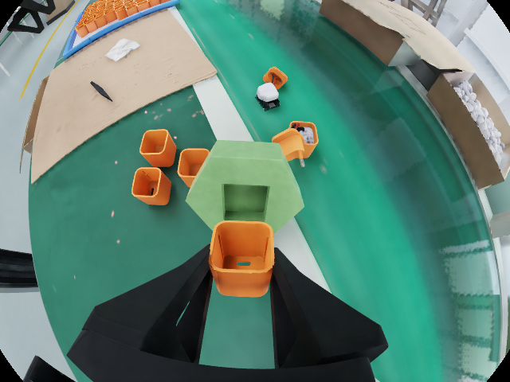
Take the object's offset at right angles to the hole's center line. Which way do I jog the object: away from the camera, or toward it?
away
